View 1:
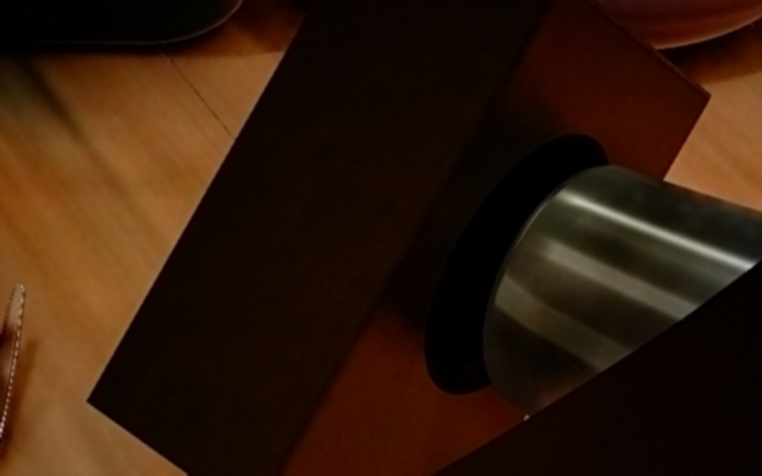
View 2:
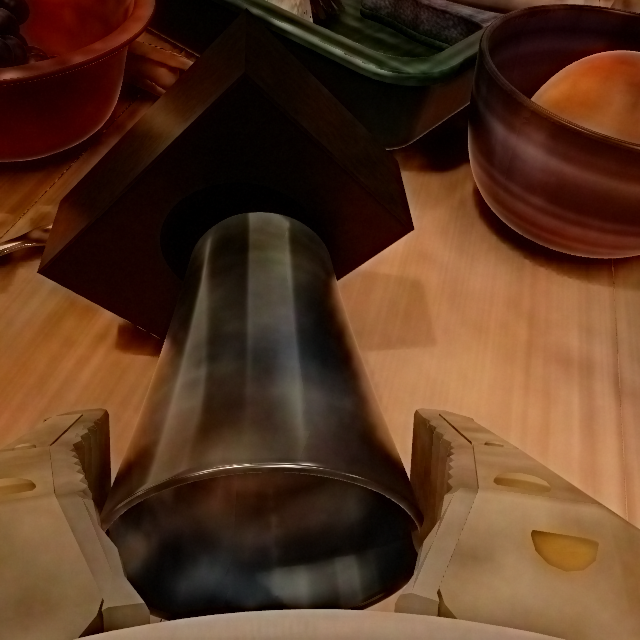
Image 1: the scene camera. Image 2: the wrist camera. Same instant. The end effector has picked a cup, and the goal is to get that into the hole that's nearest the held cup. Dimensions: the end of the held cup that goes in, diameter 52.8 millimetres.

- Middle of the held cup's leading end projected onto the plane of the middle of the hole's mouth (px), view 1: (541, 271)
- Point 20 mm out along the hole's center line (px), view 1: (607, 317)

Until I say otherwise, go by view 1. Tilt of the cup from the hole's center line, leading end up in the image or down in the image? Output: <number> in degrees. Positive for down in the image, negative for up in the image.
4

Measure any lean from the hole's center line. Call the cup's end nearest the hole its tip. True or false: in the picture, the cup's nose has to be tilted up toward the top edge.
True
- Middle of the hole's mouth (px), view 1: (520, 266)
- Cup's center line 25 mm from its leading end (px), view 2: (261, 316)
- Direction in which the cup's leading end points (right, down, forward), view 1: [-0.74, -0.37, 0.55]
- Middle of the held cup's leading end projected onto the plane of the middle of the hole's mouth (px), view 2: (261, 258)
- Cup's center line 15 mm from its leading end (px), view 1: (624, 313)

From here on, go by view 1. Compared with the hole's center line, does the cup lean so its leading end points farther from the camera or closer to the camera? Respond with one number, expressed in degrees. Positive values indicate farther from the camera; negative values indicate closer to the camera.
5

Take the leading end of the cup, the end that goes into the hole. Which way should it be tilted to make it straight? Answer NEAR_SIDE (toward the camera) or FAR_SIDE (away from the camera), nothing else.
NEAR_SIDE
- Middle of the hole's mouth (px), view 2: (240, 247)
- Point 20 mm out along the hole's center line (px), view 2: (239, 289)
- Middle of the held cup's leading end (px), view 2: (261, 267)

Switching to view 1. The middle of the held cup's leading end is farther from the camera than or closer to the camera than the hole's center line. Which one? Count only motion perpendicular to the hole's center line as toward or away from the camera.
Farther

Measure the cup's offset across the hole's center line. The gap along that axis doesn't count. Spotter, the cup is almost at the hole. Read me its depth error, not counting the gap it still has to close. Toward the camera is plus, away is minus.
-8.8 mm
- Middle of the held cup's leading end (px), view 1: (559, 281)
